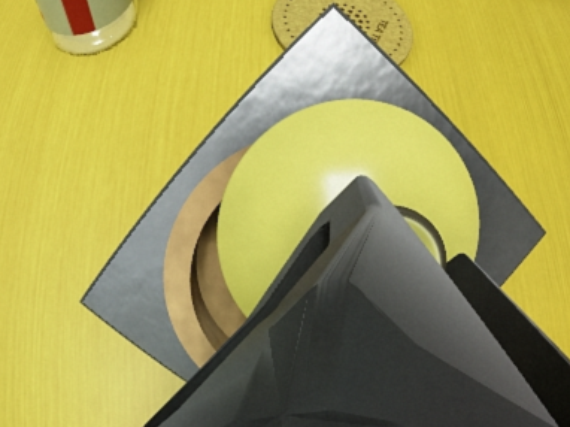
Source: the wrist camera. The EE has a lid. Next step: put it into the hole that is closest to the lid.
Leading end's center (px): [354, 236]
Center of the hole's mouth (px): [314, 284]
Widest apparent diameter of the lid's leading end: 265 px
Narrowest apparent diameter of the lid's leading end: 252 px
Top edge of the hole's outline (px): [312, 159]
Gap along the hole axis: 12.6 mm
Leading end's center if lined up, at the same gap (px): [321, 298]
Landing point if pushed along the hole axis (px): [345, 227]
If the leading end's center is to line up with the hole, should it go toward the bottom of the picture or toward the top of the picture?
Down
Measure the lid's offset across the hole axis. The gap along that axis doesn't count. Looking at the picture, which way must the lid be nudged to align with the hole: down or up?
Down
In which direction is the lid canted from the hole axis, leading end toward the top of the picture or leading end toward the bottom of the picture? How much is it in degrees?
Up, 0.1 degrees
